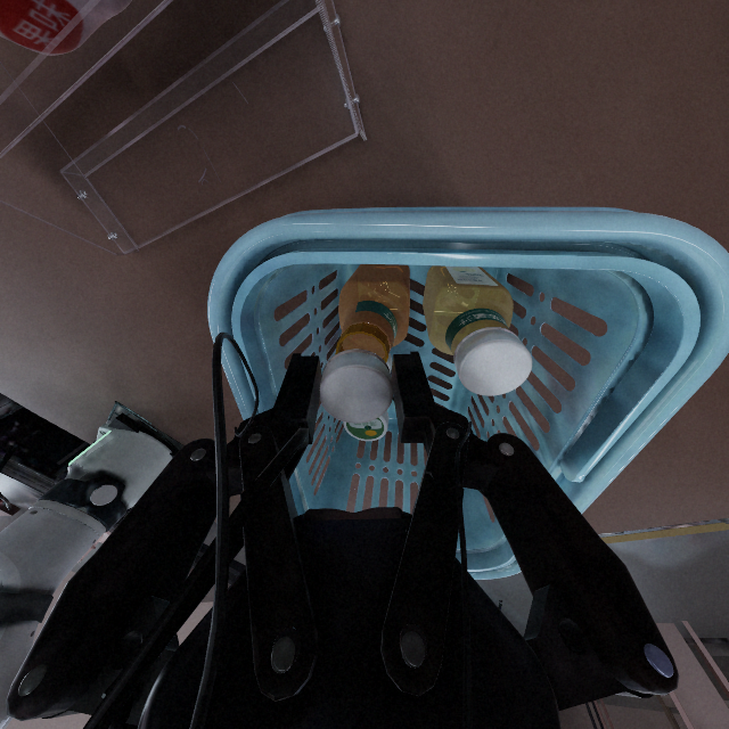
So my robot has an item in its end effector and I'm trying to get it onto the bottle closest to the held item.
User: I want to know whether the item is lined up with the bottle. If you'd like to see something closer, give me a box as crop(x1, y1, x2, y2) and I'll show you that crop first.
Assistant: crop(300, 290, 420, 410)
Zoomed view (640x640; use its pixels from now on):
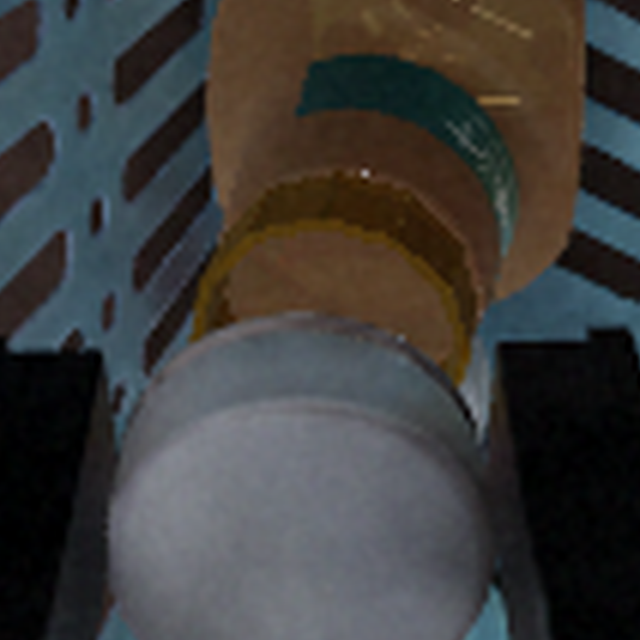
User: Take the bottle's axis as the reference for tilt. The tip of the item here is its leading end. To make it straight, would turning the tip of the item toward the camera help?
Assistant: Yes
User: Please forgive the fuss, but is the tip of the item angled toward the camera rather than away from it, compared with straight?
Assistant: No
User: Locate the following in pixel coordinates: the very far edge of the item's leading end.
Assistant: (262, 608)
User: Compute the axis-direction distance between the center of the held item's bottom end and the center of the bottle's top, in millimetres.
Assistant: 16.0
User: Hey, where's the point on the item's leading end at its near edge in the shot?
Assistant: (348, 315)
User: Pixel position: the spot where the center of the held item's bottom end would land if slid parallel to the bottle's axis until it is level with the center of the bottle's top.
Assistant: (326, 392)
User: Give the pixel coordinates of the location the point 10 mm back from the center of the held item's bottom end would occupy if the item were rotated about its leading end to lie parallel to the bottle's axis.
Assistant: (285, 530)
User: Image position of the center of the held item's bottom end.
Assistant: (302, 472)
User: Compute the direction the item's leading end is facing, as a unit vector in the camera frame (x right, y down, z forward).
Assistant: [-0.02, -0.52, 0.86]
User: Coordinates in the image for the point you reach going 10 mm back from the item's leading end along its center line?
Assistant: (301, 528)
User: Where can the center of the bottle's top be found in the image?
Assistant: (328, 349)
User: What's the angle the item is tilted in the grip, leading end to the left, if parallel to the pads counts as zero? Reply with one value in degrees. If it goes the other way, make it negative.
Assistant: 0
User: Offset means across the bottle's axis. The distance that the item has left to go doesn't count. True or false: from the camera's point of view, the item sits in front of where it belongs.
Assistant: False
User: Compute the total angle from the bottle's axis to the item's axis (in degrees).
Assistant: 10
